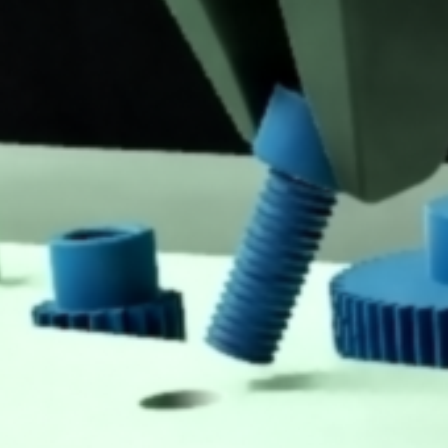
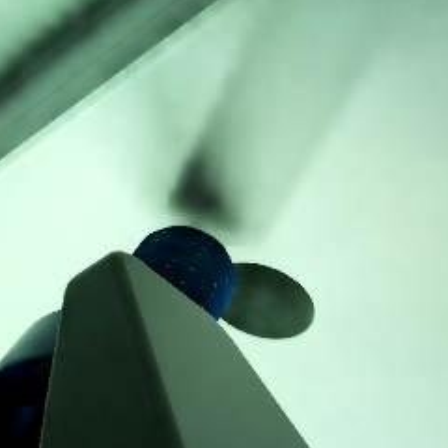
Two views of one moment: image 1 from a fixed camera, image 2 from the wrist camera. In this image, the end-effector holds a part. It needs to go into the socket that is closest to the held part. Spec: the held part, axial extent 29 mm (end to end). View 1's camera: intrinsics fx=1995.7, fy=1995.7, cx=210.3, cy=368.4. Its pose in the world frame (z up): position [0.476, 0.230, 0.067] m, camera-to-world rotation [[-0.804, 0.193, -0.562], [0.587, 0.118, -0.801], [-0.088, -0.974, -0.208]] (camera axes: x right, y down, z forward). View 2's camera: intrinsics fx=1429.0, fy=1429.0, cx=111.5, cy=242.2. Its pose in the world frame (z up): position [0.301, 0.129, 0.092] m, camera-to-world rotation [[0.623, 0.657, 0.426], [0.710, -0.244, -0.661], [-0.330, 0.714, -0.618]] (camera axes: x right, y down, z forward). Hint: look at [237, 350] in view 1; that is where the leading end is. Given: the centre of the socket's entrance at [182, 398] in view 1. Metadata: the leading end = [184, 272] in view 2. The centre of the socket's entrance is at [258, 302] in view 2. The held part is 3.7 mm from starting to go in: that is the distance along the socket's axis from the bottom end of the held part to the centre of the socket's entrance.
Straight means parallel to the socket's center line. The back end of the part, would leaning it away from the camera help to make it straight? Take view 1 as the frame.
Yes
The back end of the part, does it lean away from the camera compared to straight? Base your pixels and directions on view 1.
No
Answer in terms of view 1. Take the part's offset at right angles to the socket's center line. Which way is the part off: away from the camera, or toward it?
away
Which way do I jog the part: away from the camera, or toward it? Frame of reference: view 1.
toward
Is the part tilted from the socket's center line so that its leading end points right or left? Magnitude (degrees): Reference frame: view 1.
25° left
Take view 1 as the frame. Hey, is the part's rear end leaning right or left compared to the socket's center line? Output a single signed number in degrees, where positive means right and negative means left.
25
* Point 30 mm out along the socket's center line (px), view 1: [155, 114]
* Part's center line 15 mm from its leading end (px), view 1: [287, 221]
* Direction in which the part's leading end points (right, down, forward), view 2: [0.30, -0.36, 0.88]
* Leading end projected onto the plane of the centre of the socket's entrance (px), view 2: [198, 238]
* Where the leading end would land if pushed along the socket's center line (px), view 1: [240, 383]
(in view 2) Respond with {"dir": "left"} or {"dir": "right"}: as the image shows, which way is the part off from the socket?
{"dir": "left"}
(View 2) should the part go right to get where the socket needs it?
yes
